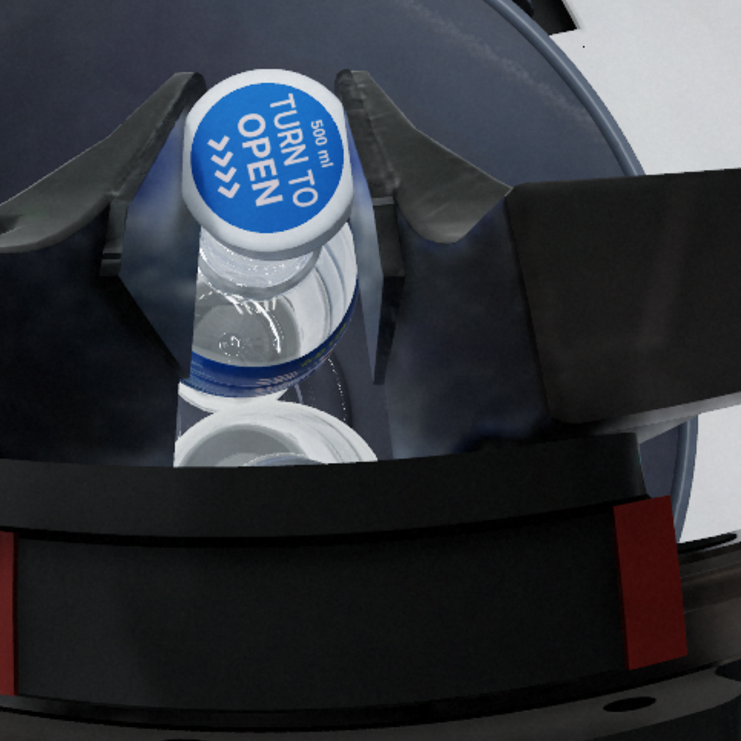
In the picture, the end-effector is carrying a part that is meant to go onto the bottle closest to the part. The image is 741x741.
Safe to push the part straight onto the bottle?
Not yet. Tilt the part's rear end 6° right and 13° farther from the camera, pivoting on its bottom. Move the part 2.1 mm farther from the camera. Then push it straight on.
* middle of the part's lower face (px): (273, 174)
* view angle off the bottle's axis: 19°
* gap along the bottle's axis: 24.3 mm
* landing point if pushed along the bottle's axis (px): (263, 216)
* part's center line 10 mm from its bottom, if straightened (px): (278, 153)
